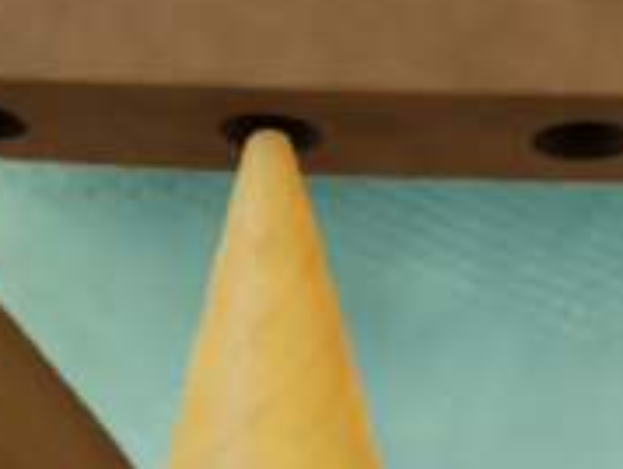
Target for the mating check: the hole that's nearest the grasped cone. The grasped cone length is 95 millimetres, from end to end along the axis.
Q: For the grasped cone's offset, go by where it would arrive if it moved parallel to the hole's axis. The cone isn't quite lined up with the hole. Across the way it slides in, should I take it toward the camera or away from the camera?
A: away
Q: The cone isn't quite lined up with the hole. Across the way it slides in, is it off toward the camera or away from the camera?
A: toward
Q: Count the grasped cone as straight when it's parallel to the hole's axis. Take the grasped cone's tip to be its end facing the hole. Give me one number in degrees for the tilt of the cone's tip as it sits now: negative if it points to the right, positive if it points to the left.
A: +6°
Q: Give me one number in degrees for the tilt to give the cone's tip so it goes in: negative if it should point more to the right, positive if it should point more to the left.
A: -6°
